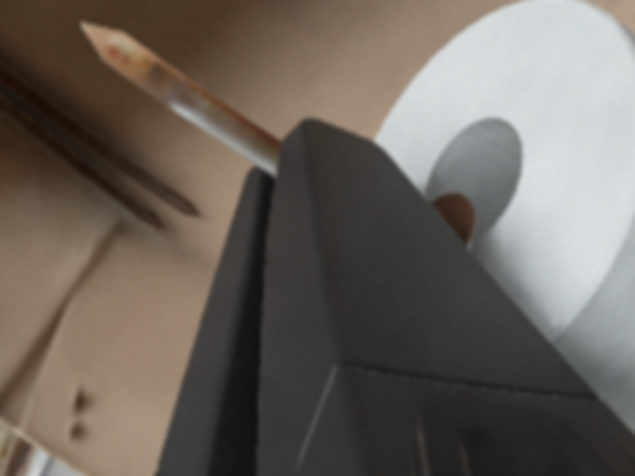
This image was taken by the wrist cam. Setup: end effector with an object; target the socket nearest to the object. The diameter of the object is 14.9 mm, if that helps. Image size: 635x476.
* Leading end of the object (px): (436,257)
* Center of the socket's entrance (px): (470,181)
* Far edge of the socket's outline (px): (433,166)
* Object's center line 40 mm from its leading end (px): (124,54)
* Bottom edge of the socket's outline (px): (439,245)
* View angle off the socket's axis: 53.2°
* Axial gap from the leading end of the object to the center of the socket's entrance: 3 mm
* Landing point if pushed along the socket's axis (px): (455,265)

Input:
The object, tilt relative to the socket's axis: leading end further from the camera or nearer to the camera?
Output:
Nearer

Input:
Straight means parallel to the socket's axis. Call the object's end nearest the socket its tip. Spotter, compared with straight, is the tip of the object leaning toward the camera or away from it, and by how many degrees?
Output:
Toward the camera, 10.3°

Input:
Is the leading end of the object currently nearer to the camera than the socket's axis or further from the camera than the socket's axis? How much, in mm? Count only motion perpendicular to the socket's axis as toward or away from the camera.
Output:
Nearer, 4 mm

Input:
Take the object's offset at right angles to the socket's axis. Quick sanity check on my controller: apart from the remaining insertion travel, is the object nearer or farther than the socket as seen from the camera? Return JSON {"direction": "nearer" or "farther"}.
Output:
{"direction": "nearer"}

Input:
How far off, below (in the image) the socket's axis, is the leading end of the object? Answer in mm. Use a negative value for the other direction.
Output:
10

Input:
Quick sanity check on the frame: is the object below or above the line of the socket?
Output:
Below
